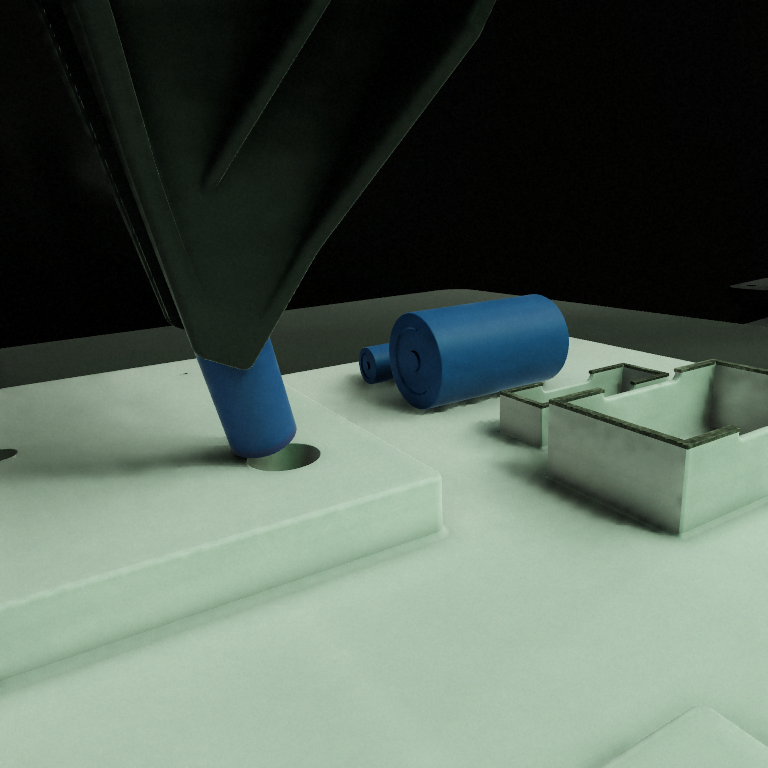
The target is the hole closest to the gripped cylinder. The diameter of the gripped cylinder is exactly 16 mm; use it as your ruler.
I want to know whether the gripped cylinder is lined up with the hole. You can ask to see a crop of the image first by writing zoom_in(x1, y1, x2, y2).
zoom_in(180, 320, 400, 540)
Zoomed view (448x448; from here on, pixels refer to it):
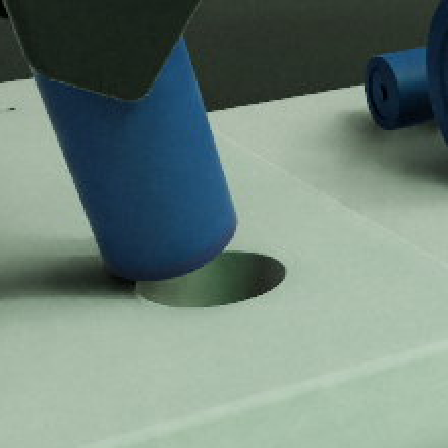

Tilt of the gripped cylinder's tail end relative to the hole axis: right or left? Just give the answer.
left

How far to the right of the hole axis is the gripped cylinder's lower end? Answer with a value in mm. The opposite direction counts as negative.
-4.1

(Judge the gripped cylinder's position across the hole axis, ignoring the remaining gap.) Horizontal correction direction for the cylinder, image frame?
right

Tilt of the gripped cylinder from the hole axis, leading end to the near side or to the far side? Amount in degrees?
17° to the far side

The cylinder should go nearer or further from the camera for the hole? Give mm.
Nearer, 3.3 mm.

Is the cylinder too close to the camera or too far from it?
Too far

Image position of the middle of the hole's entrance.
(211, 277)

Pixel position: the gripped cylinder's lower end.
(170, 238)

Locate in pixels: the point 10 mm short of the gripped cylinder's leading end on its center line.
(147, 169)

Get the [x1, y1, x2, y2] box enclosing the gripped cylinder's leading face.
[103, 195, 238, 284]

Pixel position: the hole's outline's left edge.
(136, 285)

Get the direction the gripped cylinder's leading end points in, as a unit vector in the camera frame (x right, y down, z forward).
[0.16, 0.81, 0.56]

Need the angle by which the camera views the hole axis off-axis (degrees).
69

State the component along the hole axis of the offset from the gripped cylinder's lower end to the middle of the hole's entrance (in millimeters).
4.0

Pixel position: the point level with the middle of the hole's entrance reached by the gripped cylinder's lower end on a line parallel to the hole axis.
(174, 270)

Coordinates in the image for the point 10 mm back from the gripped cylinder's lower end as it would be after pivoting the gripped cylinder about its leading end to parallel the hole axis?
(162, 155)

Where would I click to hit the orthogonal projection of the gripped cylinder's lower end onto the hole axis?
(208, 243)
